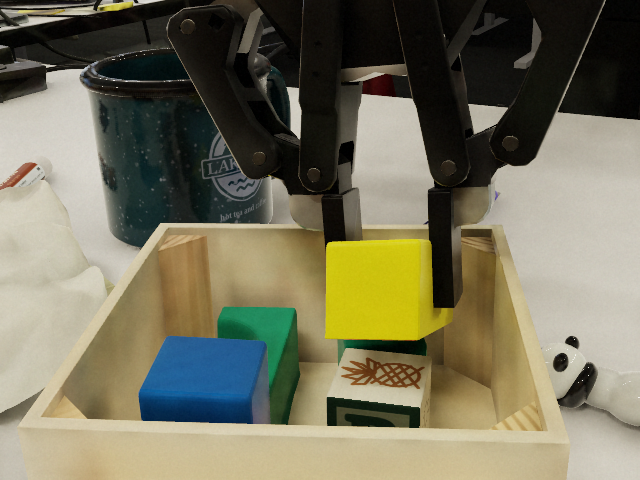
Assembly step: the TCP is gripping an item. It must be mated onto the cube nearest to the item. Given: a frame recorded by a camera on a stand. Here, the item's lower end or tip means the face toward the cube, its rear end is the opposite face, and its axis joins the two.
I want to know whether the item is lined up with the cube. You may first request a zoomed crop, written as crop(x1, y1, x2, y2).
crop(220, 150, 530, 460)
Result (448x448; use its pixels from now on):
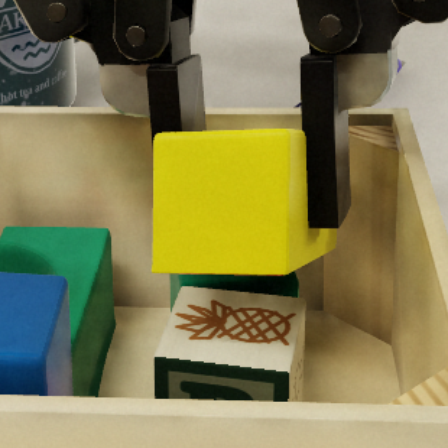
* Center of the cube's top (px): (232, 325)
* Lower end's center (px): (251, 260)
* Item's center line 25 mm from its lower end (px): (249, 149)
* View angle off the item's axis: 84°
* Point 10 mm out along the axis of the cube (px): (231, 286)
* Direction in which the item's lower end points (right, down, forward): [0.02, 1.00, -0.01]
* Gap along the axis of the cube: 14 mm
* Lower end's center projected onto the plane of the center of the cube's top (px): (251, 314)
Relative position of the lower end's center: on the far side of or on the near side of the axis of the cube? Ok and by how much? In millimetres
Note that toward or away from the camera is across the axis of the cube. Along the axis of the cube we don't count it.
Far side, 4 mm
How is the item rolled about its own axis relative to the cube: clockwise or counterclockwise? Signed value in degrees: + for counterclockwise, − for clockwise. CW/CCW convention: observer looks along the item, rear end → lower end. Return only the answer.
-3
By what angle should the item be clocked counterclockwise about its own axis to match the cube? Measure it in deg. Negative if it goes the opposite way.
3
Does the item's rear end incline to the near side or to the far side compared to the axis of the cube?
Far side
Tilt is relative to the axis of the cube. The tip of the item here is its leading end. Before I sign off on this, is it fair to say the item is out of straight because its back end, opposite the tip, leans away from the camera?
Yes
